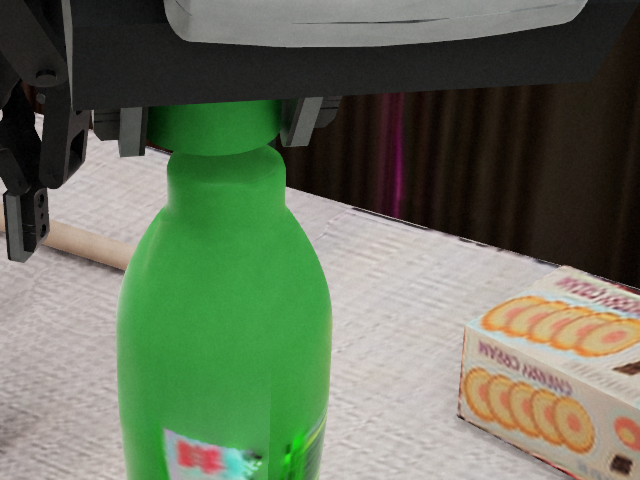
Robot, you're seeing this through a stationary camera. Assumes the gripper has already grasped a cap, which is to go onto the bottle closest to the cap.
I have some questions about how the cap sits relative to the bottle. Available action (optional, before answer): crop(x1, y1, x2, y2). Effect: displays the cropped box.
crop(110, 0, 370, 260)
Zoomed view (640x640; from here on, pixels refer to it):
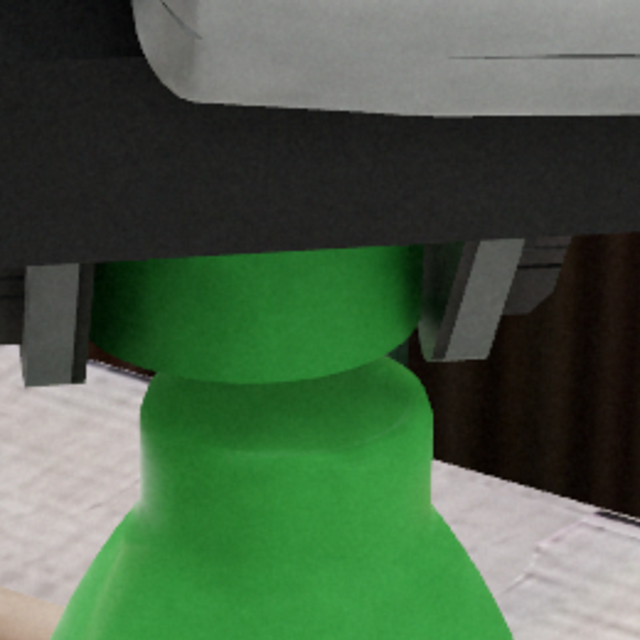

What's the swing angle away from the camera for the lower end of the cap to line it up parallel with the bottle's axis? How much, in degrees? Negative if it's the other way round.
-1

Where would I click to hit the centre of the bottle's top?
(287, 396)

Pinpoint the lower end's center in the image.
(246, 303)

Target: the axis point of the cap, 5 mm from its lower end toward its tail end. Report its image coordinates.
(246, 263)

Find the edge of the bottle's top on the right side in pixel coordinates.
(431, 398)

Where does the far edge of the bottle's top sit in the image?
(287, 334)

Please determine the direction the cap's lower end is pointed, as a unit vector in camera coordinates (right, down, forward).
[-0.04, 0.86, 0.51]

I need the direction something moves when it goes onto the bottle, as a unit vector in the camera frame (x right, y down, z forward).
[-0.04, 0.87, 0.49]

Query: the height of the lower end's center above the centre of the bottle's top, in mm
11.3 mm

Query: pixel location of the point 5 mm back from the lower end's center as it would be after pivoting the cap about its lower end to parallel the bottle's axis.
(246, 262)
